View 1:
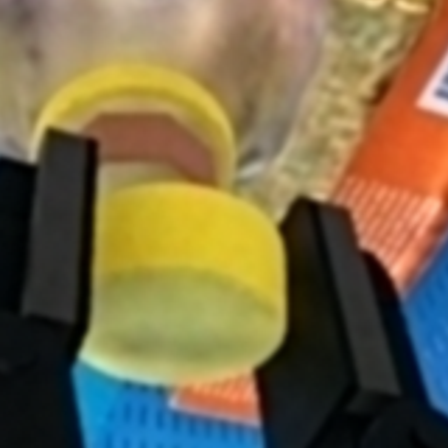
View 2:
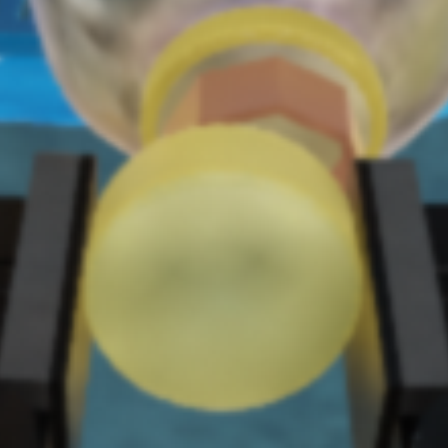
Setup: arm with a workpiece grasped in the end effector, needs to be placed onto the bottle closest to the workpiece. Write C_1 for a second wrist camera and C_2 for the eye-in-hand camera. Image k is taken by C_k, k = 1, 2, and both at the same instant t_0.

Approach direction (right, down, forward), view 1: [-0.06, -0.70, 0.71]
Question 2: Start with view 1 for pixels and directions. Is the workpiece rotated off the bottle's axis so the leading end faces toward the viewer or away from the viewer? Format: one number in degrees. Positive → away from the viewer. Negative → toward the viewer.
-13
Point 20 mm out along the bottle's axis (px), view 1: (138, 322)
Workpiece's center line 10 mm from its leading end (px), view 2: (222, 282)
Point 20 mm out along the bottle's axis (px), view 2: (266, 307)
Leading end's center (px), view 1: (174, 247)
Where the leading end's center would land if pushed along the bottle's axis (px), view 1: (172, 215)
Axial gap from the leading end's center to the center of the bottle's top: 6.7 mm
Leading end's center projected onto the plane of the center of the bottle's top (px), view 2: (223, 202)
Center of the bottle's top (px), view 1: (135, 220)
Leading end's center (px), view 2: (223, 240)
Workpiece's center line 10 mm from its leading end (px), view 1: (171, 310)
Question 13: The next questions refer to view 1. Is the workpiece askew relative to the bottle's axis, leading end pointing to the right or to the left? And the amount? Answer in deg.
Right, 5 deg
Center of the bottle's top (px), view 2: (265, 188)
